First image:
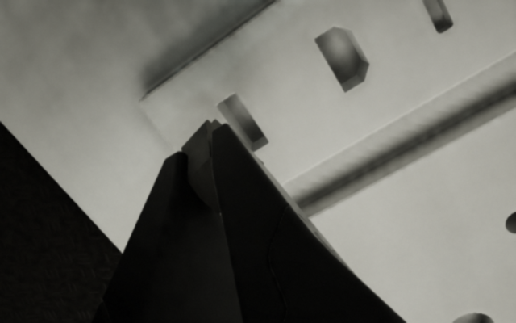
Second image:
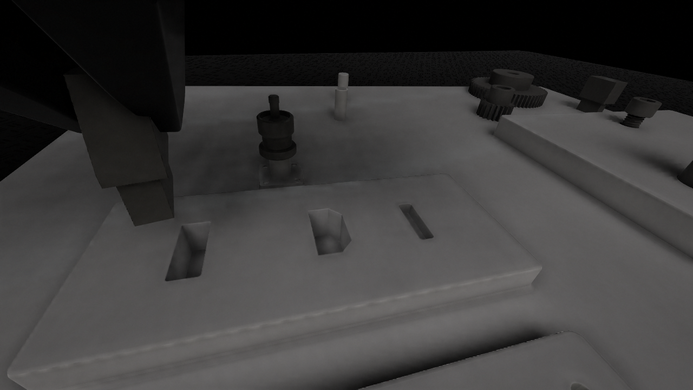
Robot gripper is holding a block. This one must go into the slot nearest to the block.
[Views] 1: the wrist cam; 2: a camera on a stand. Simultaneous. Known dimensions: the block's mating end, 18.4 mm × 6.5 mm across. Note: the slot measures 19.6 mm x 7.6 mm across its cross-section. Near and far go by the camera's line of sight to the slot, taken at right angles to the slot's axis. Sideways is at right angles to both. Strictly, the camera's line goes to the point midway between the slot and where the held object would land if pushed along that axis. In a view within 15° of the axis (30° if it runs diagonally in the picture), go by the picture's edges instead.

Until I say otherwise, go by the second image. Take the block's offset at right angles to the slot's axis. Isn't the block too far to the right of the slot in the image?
No
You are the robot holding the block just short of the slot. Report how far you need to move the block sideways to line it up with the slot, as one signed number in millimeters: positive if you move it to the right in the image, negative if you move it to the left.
+3 mm
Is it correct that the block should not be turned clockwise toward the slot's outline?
No
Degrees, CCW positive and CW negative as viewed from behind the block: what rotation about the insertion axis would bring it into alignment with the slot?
-13°
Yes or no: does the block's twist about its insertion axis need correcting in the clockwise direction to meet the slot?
Yes
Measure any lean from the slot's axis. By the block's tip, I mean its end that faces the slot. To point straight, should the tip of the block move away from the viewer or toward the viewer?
away
